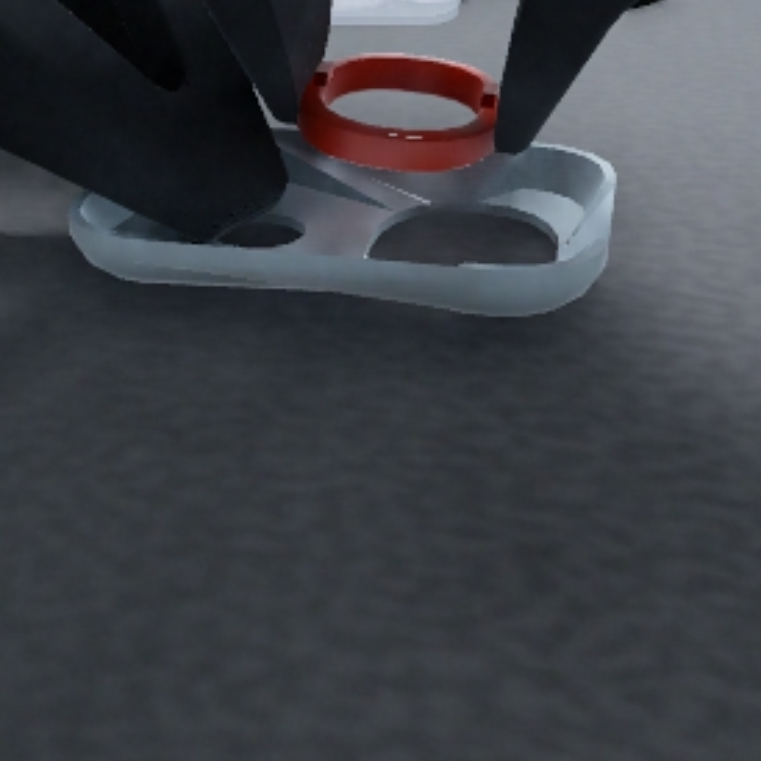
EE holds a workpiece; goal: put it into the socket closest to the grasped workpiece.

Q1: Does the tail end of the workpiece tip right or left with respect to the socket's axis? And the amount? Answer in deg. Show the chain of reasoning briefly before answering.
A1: Bottom at (399, 125)
10 mm back along its center line: (412, 37)
If it were straight, that would be at (403, 36)
The difference has a component of 8.5 px right
At about 9.51 px/mm, that's 8.5 / 9.51 = 0.9 mm
Its tail end leans asin(0.9 / 10) = 5° that way, so its bottom points left
Answer: right, 5°
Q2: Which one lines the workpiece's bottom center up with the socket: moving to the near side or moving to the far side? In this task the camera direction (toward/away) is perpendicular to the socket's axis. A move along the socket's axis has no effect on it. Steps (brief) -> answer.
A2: Bottom at (399, 125), socket at (341, 191)
Gap along the axis ≈ 2.5 mm
Pushed straight in, it lands at (398, 147)
Its miss has a component of 44.6 px to the far side
Scale that way ≈ 3.13 px/mm
Offset = 44.6 / 3.13 = 14.2 mm
Answer: near side
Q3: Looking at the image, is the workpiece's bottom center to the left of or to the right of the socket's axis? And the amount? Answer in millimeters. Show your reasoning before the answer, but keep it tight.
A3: Bottom at (399, 125), socket at (341, 191)
Gap along the axis ≈ 2.5 mm
Pushed straight in, it lands at (398, 147)
Its miss has a component of 54.8 px right
Scale that way ≈ 9.44 px/mm
Offset = 54.8 / 9.44 = 5.8 mm
Answer: right, 5.8 mm
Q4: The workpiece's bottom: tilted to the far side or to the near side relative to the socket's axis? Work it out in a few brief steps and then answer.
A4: If it were straight, the workpiece would be seen about 72° from end-on
It's seen about 71° from end-on
Its tail end leans 72 - 71 = 1° to the near side, so its bottom points to the far side
Answer: far side
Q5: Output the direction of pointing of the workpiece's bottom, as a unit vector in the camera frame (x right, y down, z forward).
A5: [-0.03, 0.87, 0.50]
